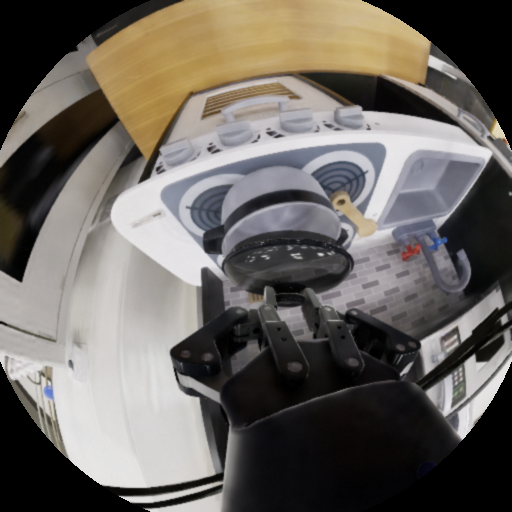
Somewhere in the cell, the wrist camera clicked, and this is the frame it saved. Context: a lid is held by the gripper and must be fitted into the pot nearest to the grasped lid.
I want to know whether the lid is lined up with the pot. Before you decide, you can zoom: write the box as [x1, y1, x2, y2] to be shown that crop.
[130, 120, 380, 370]
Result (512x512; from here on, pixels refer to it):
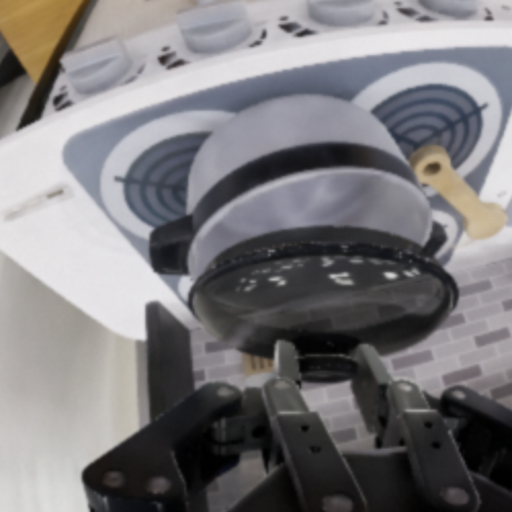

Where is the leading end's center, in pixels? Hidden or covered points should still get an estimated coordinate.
(323, 292)

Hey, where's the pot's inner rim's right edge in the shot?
(427, 230)

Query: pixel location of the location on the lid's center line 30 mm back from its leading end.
(323, 356)

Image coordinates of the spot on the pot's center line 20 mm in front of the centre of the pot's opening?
(323, 294)

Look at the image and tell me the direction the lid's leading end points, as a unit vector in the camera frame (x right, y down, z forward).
[0.05, -0.90, 0.44]

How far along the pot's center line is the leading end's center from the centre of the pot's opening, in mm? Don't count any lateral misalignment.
22 mm

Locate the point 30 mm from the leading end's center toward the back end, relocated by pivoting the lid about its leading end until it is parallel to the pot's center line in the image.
(337, 355)

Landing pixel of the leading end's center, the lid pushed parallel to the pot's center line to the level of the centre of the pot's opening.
(313, 252)

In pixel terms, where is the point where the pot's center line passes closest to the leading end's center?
(324, 298)

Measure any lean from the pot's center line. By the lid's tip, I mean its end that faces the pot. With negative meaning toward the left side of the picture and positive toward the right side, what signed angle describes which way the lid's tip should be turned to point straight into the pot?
-11.4°

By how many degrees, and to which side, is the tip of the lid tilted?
11.4° to the right
